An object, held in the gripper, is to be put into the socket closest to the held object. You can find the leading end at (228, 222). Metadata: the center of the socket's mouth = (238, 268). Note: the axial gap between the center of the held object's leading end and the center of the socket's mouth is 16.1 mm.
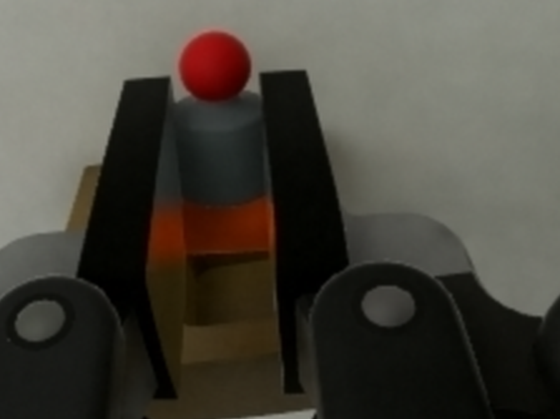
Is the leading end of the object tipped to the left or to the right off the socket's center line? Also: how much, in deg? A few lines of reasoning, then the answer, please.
Leading end at (228, 222)
30 mm back along its center line: (211, 38)
If it were straight, that would be at (180, 52)
The difference has a component of 33.6 px to the right
At about 7.65 px/mm, that's 33.6 / 7.65 = 4.4 mm
Its tail end leans asin(4.4 / 30) = 8° that way, so its leading end points to the left
Answer: left, 8 degrees
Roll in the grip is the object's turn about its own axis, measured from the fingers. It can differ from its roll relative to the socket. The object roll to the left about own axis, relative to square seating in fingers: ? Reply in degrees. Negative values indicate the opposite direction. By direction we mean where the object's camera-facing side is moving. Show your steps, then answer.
Across its leading end, its midline runs from (180, 224) to (277, 219)
Square in the fingers, that would run from (180, 225) to (277, 218)
So it's rolled about 1° to the left
Answer: 1
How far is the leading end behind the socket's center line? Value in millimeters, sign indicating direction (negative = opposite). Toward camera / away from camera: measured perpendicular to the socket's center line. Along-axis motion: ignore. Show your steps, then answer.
Leading end at (228, 222), socket at (238, 268)
Gap along the axis ≈ 16.1 mm
Pushed straight in, it lands at (248, 287)
Its miss has a component of 21.4 px toward the viewer
Scale that way ≈ 4.06 px/mm
Offset = 21.4 / 4.06 = 5.3 mm
Answer: -5.3
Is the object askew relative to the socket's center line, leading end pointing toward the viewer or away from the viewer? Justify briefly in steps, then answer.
If it were straight, the object would be seen about 48° from end-on
It's seen about 54° from end-on
Its tail end leans 54 - 48 = 6° away from the viewer, so its leading end points toward the viewer
Answer: toward
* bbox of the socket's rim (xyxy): [175, 213, 305, 329]
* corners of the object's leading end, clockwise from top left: (184, 193), (274, 188), (281, 255), (175, 261)
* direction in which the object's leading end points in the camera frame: [0.06, 0.88, 0.47]
